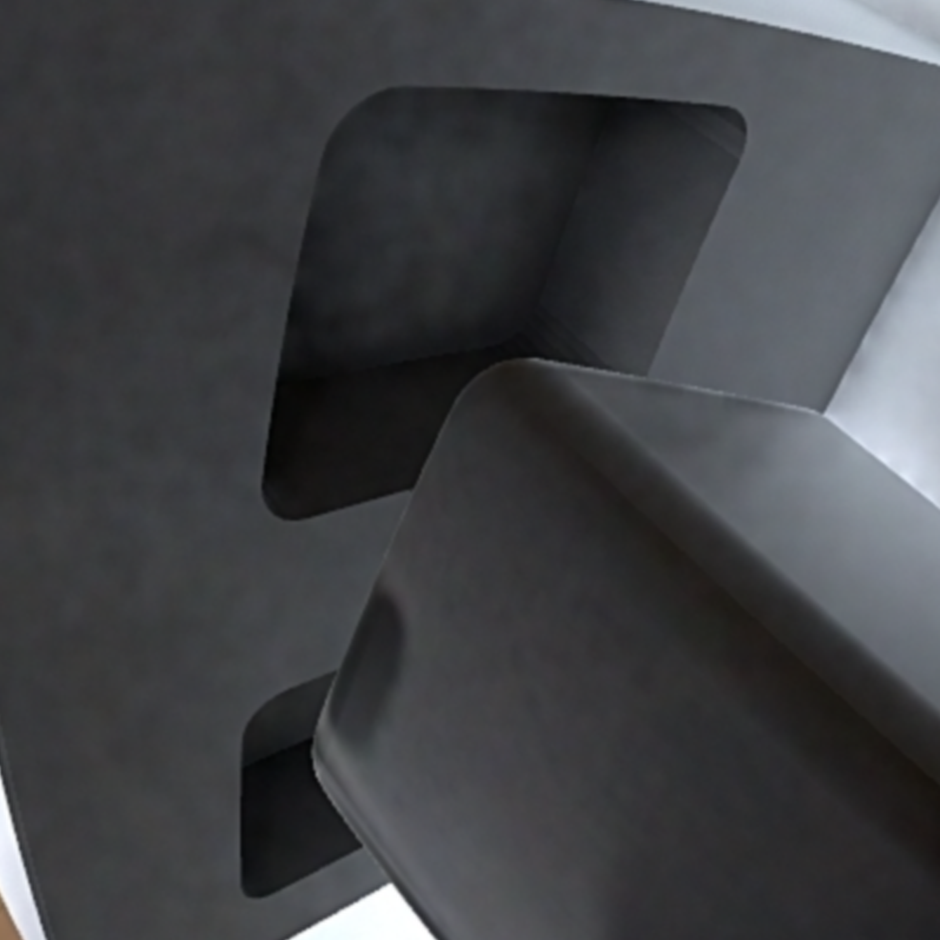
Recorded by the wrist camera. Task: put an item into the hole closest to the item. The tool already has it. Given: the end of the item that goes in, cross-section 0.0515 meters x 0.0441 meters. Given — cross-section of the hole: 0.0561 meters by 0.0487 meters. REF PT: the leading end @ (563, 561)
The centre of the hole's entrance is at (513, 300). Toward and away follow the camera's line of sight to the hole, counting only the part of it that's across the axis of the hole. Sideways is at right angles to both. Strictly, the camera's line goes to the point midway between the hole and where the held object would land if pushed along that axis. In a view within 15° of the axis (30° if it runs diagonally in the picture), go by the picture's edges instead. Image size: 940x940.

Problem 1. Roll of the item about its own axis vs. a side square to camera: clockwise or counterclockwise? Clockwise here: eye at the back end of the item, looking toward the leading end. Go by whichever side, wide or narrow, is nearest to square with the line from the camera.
Counterclockwise
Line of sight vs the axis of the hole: 50 degrees
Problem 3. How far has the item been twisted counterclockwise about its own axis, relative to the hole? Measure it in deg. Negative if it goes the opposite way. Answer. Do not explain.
-15
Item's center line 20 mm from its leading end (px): (699, 698)
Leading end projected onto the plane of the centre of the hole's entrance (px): (415, 402)
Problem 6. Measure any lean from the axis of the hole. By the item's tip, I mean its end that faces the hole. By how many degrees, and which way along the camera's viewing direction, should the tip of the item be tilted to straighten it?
4° toward the camera
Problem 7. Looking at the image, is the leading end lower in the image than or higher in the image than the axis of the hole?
Lower
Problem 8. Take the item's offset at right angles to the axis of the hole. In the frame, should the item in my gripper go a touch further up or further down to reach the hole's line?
up
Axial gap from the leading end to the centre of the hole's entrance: 27.0 mm
